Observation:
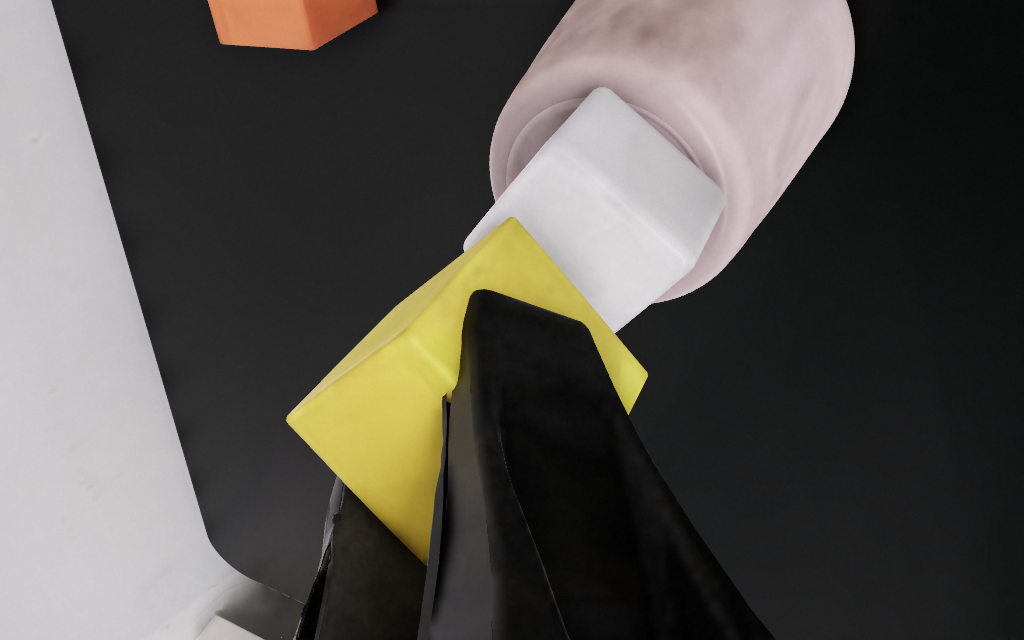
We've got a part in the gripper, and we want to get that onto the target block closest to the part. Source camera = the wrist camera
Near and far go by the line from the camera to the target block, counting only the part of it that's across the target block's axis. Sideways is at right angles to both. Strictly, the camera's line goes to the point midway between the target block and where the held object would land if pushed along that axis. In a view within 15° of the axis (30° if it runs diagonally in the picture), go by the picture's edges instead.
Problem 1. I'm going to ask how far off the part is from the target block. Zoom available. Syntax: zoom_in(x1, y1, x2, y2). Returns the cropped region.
zoom_in(340, 60, 860, 580)
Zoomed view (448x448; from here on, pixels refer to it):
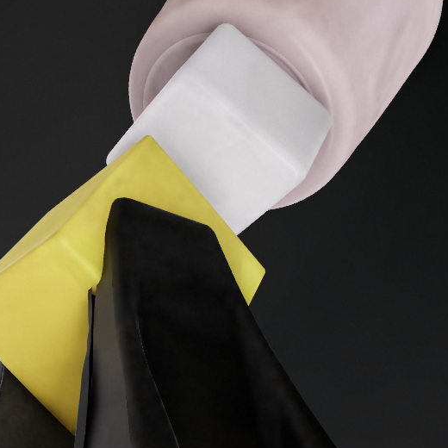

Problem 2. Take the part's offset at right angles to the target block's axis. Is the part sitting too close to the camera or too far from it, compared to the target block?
Too far

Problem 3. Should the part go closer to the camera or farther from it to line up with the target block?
Closer

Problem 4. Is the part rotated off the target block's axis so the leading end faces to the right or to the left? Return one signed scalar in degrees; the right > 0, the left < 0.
1.2

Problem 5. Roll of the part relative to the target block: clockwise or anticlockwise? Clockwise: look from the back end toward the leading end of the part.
Clockwise

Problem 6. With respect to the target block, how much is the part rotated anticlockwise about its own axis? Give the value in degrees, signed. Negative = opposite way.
-9.1

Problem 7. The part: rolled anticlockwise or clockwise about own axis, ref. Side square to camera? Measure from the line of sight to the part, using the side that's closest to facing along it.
Clockwise

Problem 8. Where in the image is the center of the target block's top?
[196, 172]

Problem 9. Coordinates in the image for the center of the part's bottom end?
[153, 239]

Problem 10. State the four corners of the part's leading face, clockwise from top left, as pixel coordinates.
[47, 211], [150, 131], [271, 270], [155, 328]

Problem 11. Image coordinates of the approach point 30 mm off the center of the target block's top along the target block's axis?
[134, 260]

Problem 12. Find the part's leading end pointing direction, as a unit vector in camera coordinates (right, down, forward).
[0.41, -0.53, 0.74]

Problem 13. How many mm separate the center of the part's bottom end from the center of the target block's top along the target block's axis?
14.4 mm

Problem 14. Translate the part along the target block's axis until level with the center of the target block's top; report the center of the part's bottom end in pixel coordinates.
[180, 200]

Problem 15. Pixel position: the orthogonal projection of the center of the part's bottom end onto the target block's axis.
[169, 211]

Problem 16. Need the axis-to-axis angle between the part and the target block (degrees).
2.2
